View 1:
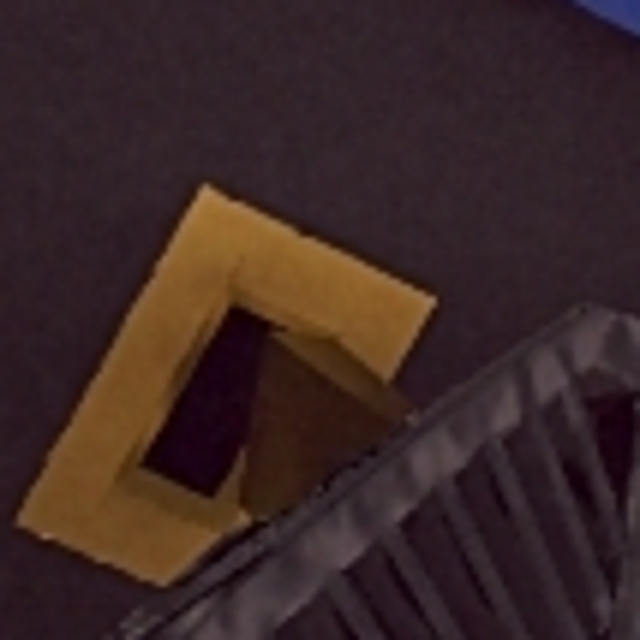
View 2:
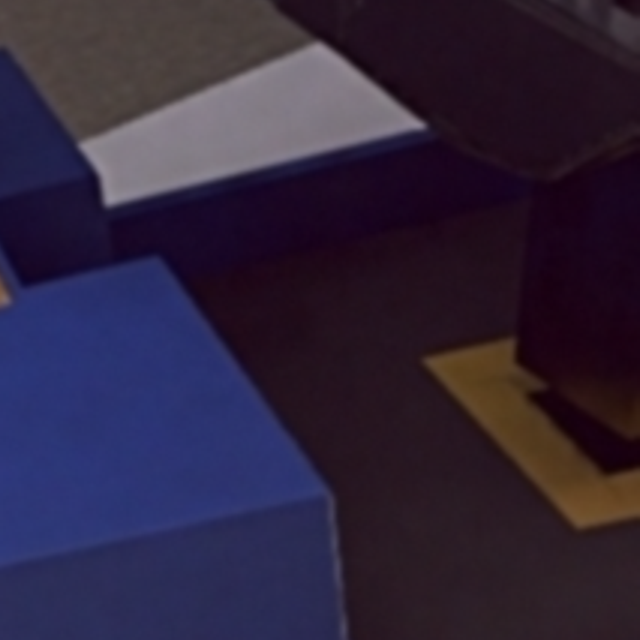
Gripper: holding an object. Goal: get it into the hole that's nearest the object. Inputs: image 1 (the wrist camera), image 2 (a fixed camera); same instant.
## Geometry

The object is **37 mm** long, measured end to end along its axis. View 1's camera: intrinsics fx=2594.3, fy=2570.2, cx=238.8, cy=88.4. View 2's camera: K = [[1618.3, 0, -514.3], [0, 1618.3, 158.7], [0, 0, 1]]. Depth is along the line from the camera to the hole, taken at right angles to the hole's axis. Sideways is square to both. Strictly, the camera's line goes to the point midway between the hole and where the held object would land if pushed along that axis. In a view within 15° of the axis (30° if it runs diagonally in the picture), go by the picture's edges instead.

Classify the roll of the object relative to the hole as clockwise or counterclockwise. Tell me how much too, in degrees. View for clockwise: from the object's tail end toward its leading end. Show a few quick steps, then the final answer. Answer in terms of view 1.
Across its leading end, its midline runs from [270, 506] to [299, 333]
Matched to the hole, that would run from [243, 499] to [325, 340]
So it's rolled about 18° counterclockwise
Answer: Counterclockwise, 18 degrees

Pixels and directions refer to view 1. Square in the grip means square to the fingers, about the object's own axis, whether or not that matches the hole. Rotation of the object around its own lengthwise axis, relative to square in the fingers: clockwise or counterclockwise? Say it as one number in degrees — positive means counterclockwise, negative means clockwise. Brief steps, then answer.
Across its leading end, its midline runs from [270, 506] to [299, 333]
Square in the fingers, that would run from [243, 499] to [325, 340]
So it's rolled about 18° counterclockwise
Answer: 18

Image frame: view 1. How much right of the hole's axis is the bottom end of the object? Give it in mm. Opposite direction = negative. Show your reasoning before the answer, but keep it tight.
Leading end at [284, 420], hole at [226, 411]
Gap along the axis ≈ 4.9 mm
Pushed straight in, it lands at [270, 391]
Its miss has a component of 48.7 px right
Scale that way ≈ 15.38 px/mm
Offset = 48.7 / 15.38 = 3.2 mm
Answer: 3.2

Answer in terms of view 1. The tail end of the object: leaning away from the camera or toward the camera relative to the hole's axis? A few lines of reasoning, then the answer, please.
Leading end at [284, 420]
10 mm back along its center line: [329, 462]
If it were straight, that would be at [315, 484]
The difference has a component of 14.1 px toward the camera
At about 15.06 px/mm, that's 14.1 / 15.06 = 0.9 mm
Its tail end leans asin(0.9 / 10) = 5° that way, so its leading end points away from the camera
Answer: Toward

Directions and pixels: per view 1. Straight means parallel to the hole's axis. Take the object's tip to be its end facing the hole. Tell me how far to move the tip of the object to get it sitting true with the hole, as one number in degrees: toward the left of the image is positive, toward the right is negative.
-7°

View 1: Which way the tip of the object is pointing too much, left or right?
It points too much to the left.
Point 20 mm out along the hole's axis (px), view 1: [283, 543]
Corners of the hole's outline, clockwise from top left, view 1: [229, 292], [331, 340], [222, 527], [120, 481]
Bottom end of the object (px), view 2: [590, 389]
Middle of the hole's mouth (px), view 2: [597, 412]
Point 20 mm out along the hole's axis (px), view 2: [594, 222]
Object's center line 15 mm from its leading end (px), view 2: [603, 259]
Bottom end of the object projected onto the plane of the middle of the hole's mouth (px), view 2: [591, 434]

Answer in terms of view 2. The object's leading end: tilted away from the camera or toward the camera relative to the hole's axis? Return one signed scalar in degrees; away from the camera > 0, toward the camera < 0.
8

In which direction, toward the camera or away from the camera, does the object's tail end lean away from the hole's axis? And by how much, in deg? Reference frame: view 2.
Toward, 8 degrees
